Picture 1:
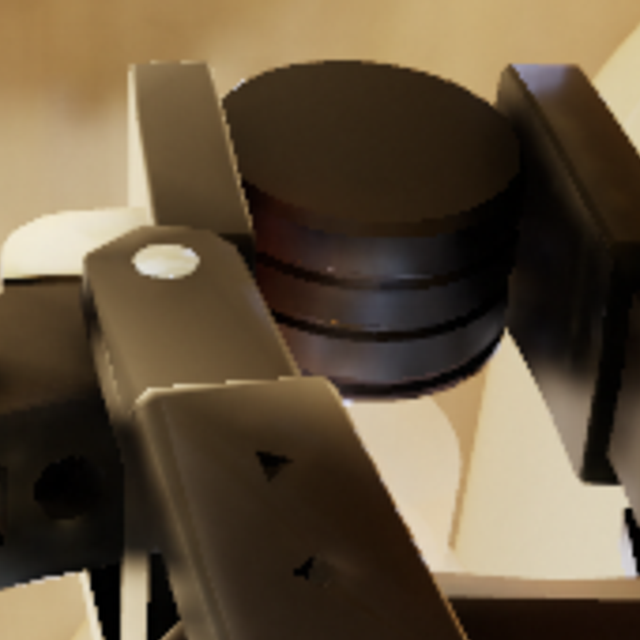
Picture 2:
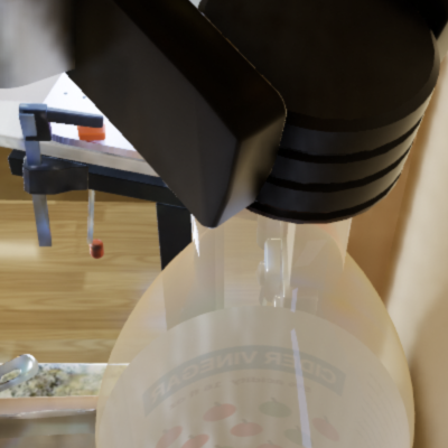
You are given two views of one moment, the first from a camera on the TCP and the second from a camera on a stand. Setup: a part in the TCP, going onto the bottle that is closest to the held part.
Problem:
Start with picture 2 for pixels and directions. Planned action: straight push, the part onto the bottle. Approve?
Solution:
Not yet. Tilt the part's top 5° left and 6° away from the camera, pivoting on its leading end. Move the part 0.0030 m left and 0.0041 m away from the camera. Then guide it straight on.
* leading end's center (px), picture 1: (346, 302)
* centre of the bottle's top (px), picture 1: (331, 447)
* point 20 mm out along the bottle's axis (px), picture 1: (347, 302)
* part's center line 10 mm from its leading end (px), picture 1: (355, 215)
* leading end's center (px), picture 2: (298, 136)
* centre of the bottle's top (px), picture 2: (273, 190)
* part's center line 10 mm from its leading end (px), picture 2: (310, 84)
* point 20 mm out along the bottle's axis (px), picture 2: (280, 87)
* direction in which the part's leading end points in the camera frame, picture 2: [-0.22, 0.57, 0.79]
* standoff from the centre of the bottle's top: 0.0151 m
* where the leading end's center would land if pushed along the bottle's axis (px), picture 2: (292, 211)
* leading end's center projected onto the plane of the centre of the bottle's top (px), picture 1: (334, 408)
